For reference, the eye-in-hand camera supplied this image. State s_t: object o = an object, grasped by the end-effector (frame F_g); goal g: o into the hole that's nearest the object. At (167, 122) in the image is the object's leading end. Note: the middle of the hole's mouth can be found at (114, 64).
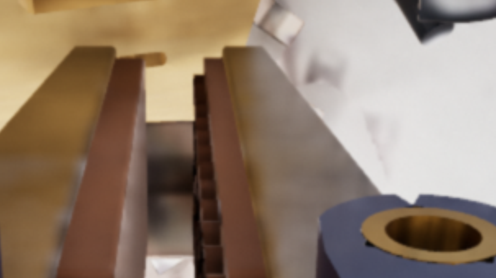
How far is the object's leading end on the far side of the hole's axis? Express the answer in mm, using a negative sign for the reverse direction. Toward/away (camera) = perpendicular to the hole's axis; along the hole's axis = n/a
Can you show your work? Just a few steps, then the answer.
Leading end at (167, 122), hole at (114, 64)
Gap along the axis ≈ 7.9 mm
Pushed straight in, it lands at (158, 52)
Its miss has a component of 6.8 px towards the camera
Scale that way ≈ 1.9 px/mm
Offset = 6.8 / 1.9 = 3.6 mm
Final answer: -3.6
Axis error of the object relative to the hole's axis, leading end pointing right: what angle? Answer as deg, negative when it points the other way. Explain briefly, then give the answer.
Leading end at (167, 122)
10 mm back along its center line: (169, 210)
If it were straight, that would be at (178, 210)
The difference has a component of 9.3 px left
At about 8.85 px/mm, that's 9.3 / 8.85 = 1.1 mm
Its back end leans asin(1.1 / 10) = 6° that way, so its leading end points right
Final answer: 6
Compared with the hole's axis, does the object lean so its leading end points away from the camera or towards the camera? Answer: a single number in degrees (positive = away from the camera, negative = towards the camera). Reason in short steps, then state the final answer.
If it were straight, the object would be seen about 82° from end-on
It's seen about 78° from end-on
Its back end leans 82 - 78 = 4° towards the camera, so its leading end points away from the camera
Final answer: 4
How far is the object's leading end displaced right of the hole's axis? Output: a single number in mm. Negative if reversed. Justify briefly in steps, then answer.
Leading end at (167, 122), hole at (114, 64)
Gap along the axis ≈ 7.9 mm
Pushed straight in, it lands at (158, 52)
Its miss has a component of 45.0 px right
Scale that way ≈ 8.74 px/mm
Offset = 45.0 / 8.74 = 5.1 mm
Final answer: 5.1
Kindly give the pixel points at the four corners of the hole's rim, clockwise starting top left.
(57, 64), (166, 50), (167, 65), (65, 78)
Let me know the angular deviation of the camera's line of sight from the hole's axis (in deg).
78
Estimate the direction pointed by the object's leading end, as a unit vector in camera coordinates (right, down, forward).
[-0.03, -1.00, 0.03]
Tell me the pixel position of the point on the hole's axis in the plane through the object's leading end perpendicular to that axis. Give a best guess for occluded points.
(123, 132)
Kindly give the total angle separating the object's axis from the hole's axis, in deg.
7
